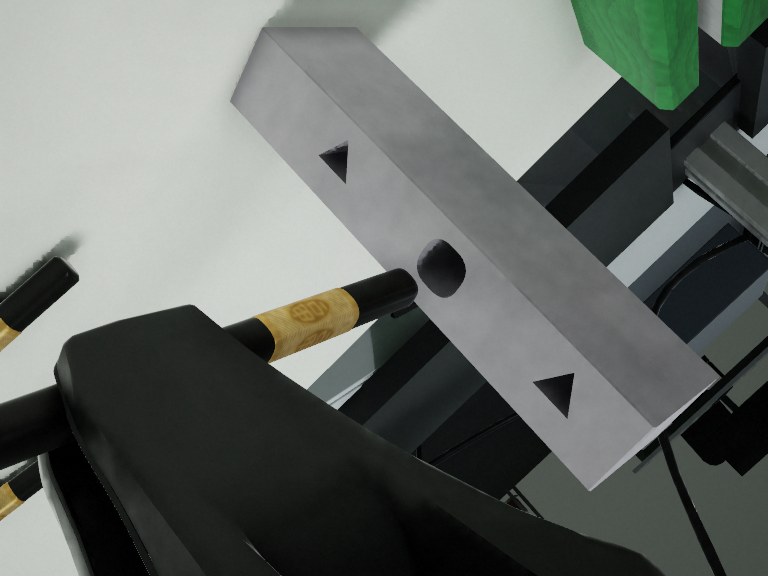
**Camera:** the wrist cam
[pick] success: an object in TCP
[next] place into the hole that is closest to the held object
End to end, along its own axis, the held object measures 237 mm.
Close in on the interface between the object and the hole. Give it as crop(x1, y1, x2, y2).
crop(280, 190, 480, 390)
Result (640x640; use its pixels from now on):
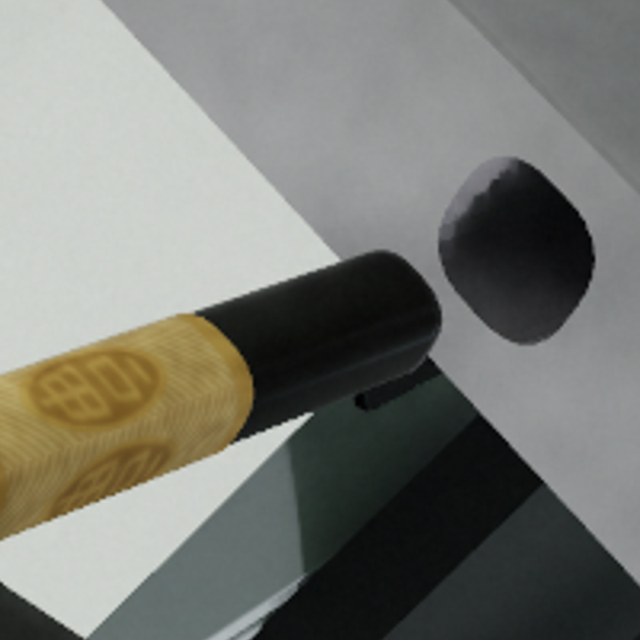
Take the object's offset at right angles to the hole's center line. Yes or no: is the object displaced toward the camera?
No
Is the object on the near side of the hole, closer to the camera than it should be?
No
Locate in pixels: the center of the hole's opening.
(514, 251)
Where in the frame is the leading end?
(397, 309)
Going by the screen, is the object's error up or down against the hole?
The error is down on the screen.
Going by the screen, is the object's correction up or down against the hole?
The correction is up on the screen.
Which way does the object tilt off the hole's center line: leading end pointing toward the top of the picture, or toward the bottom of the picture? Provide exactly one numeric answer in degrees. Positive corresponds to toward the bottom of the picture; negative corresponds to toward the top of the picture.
-1
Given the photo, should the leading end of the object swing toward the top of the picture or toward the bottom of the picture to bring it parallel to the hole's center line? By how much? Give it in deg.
1 deg down
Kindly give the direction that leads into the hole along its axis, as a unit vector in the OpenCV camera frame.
[0.63, -0.21, 0.75]
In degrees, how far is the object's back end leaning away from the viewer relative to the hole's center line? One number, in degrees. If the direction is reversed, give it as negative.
-1
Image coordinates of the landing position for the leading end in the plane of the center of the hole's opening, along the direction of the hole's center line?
(487, 278)
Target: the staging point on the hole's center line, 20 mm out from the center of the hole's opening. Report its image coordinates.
(296, 325)
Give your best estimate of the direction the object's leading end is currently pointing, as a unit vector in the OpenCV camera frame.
[0.62, -0.22, 0.75]
